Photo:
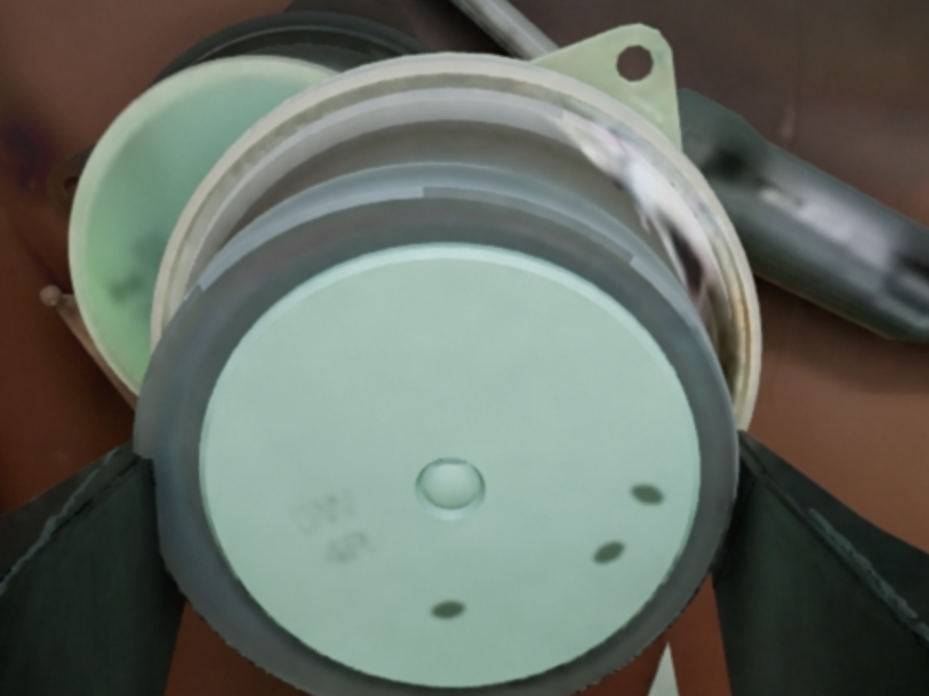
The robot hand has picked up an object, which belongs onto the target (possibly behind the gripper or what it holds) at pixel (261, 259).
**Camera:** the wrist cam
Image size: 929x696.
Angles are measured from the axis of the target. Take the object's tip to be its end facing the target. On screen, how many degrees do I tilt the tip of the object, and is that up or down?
13°, down

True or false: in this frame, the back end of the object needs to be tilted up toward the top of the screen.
True

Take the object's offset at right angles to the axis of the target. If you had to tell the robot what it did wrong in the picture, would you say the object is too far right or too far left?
I'd say it's too far right.

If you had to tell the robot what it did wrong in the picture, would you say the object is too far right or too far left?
I'd say it's too far right.

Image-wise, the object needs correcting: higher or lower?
Higher

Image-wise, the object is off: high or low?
Low
